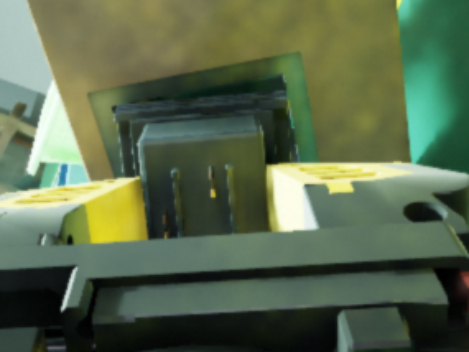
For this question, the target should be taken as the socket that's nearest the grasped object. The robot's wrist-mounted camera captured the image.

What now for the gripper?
Swing the grasped object's back end 20° further from the camera, pivoting on its leading end. Turn it 7° anticlockwise, as seen from its back end. Shift the grasped object 2 mm to the right and 1 mm further from the camera. Then guide it straight in.
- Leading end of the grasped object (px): (208, 181)
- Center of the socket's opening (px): (214, 164)
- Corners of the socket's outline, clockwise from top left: (110, 106), (283, 73), (309, 217), (153, 243)
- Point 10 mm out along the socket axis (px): (215, 186)
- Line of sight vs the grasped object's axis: 17°
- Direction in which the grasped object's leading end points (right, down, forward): [0.06, -0.19, 0.98]
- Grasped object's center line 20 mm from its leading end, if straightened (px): (210, 231)
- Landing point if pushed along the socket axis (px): (207, 161)
